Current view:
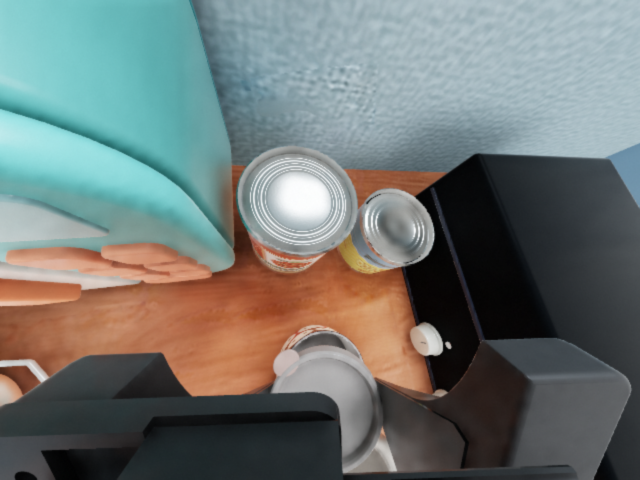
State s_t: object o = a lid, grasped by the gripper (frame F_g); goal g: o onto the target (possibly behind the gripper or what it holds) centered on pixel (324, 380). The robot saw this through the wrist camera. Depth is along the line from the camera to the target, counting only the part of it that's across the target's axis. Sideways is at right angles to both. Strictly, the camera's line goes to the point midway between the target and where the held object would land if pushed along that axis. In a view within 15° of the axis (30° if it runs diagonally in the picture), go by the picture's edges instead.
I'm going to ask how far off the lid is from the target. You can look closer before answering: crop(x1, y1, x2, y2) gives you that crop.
crop(200, 210, 470, 480)
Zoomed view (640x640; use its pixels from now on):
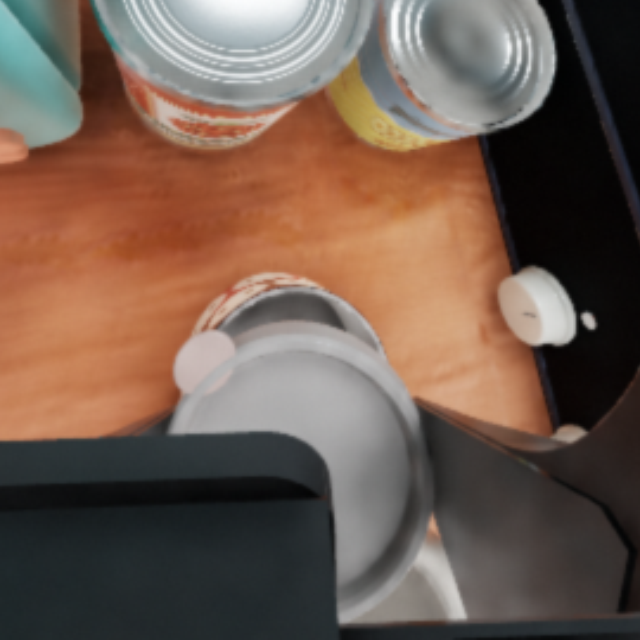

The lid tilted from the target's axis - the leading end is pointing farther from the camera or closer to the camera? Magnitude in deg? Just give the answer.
Closer, 2 deg

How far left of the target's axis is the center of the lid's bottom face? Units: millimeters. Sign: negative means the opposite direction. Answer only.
6

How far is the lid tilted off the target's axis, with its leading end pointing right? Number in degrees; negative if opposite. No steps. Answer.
18

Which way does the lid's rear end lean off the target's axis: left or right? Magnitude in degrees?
Left, 18 deg

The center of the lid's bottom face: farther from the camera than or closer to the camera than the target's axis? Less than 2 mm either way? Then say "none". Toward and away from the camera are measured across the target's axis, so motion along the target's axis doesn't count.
Farther

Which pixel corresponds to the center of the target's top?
(294, 403)

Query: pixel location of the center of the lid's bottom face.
(296, 453)

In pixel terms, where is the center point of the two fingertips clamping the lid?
(291, 415)

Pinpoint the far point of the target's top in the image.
(354, 508)

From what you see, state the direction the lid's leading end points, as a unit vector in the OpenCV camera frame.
[0.01, 0.09, 1.00]

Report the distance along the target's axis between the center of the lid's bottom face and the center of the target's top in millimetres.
11 mm

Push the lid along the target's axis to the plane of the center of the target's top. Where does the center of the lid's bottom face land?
(286, 433)

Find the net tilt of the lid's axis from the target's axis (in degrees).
18 deg
